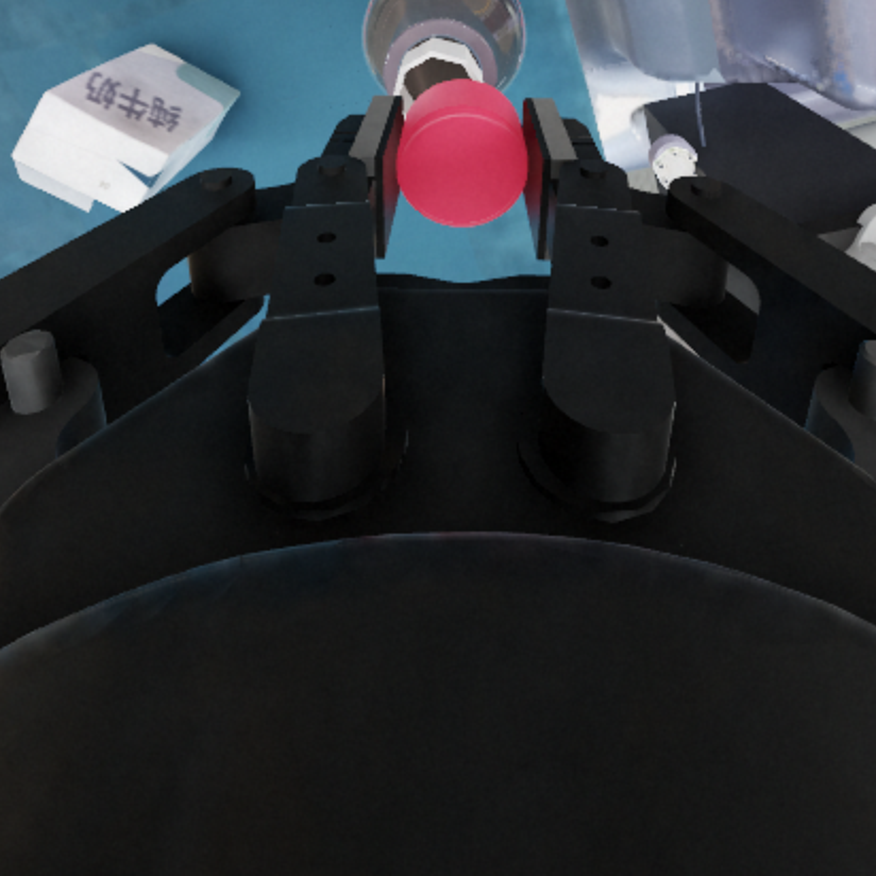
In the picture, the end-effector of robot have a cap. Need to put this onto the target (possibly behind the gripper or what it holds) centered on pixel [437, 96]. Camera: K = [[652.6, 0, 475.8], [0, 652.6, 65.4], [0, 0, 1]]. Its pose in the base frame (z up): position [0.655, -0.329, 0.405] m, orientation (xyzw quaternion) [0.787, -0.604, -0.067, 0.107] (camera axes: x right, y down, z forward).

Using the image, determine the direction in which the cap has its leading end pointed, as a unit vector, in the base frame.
[0.04, 0.01, -1.00]
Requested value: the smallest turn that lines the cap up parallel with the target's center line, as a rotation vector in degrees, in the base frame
[-1, 3, 0]
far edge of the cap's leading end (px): (459, 189)
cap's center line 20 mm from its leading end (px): (462, 170)
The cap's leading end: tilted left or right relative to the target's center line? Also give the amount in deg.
0 degrees
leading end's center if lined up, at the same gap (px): (436, 109)
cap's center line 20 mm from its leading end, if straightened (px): (462, 167)
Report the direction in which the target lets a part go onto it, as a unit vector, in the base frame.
[0.00, 0.00, -1.00]
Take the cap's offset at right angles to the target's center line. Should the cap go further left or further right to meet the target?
left
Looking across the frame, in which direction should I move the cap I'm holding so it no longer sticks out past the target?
To the left.
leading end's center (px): (462, 135)
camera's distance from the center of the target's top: 17.5 cm
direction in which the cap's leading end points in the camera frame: [-0.02, -0.29, 0.96]
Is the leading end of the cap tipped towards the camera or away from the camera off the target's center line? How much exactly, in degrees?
towards, 3 degrees
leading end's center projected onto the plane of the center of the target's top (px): (462, 120)
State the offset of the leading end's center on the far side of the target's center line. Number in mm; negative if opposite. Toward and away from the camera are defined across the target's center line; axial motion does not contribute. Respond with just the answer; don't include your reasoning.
+7
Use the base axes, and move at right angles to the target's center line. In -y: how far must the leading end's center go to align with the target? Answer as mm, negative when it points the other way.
-8
